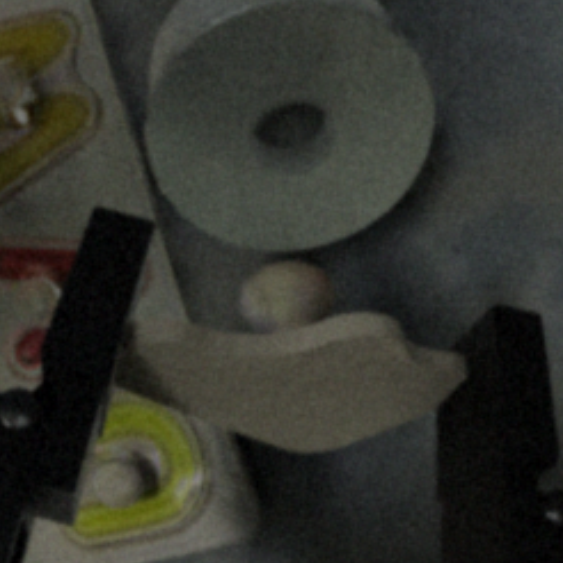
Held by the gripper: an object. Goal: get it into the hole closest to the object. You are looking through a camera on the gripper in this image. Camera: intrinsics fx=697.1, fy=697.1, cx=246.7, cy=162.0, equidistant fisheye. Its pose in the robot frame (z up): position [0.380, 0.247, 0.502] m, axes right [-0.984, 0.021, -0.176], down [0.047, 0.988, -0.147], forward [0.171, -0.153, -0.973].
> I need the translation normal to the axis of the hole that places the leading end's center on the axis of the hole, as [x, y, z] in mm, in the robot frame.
[-6.0, -0.6, -1.1]
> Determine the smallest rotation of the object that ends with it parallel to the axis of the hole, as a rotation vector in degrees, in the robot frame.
[13, 1, 3]
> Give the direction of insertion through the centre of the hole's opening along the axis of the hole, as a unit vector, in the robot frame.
[0.20, -0.66, -0.72]
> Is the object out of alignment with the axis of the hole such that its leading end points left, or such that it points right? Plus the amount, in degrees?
Right, 2.7°
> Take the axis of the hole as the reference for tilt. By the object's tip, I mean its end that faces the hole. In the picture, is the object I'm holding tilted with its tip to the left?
No
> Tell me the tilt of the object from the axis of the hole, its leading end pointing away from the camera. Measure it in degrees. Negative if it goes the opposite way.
-12.7
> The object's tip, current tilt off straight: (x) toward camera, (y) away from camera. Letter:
x
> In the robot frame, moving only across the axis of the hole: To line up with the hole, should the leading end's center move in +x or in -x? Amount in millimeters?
-x, 6.0 mm
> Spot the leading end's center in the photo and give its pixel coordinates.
[283, 276]
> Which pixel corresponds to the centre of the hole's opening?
[293, 139]
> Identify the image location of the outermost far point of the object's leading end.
[290, 297]
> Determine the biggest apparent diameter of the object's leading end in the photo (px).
81 px
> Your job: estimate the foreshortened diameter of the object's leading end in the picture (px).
45 px
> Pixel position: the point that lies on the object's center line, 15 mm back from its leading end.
[298, 377]
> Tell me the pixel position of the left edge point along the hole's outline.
[251, 148]
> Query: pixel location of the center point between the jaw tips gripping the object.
[310, 329]
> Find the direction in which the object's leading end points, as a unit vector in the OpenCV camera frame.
[-0.08, -0.71, 0.70]
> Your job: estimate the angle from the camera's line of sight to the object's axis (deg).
55.5°
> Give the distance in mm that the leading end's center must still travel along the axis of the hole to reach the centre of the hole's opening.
34.3 mm
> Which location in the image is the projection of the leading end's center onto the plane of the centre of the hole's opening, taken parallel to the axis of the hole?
[258, 143]
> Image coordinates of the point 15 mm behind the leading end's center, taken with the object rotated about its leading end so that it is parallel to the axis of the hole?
[299, 361]
